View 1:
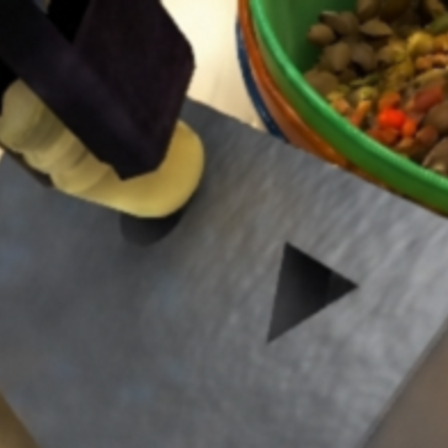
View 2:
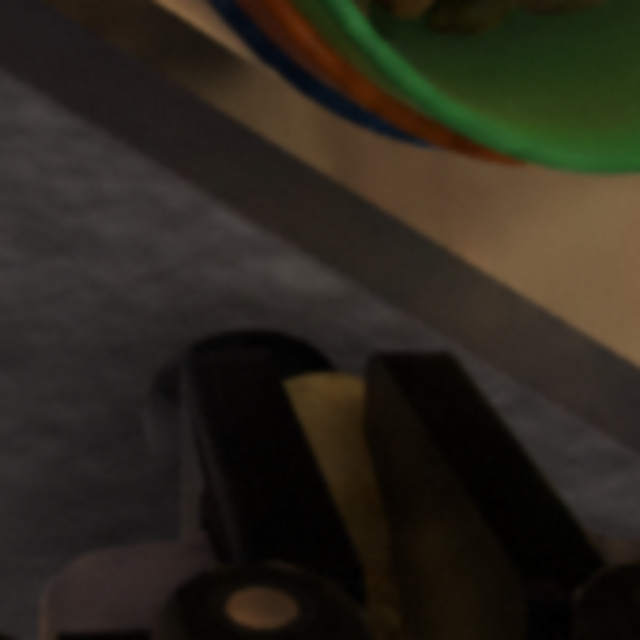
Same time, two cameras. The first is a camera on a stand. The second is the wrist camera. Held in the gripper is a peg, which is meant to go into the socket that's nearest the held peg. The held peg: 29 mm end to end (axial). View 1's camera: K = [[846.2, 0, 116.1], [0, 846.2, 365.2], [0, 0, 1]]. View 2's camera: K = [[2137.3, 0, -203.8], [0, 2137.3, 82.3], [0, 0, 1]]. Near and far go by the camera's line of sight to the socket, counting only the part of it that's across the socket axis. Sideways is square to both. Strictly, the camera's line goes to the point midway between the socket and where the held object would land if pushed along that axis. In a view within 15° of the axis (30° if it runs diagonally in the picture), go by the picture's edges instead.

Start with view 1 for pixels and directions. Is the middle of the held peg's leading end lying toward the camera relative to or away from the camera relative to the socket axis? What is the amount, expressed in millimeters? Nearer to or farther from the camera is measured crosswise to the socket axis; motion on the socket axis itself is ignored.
Toward, 4.0 mm

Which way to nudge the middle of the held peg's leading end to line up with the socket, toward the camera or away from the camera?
Away

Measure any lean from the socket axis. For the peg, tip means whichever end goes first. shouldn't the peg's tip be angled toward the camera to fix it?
yes

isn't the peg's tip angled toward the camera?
no

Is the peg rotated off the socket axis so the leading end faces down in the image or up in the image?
Up

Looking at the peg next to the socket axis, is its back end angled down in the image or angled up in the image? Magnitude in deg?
Down, 7°
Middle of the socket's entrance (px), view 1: [157, 194]
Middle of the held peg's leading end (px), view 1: [173, 174]
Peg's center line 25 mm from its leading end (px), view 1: [38, 120]
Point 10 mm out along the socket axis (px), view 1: [110, 167]
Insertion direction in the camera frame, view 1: [0.72, 0.28, 0.64]
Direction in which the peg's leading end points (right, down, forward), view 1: [0.73, 0.13, 0.67]
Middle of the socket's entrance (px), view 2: [244, 414]
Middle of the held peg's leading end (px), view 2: [313, 424]
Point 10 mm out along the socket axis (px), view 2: [249, 488]
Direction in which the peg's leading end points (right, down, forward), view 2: [0.13, -0.58, 0.80]
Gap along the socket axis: 2.5 mm
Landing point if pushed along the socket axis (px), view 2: [311, 406]
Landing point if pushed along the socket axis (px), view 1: [184, 181]

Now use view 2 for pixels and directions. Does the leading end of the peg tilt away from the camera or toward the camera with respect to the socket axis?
Toward
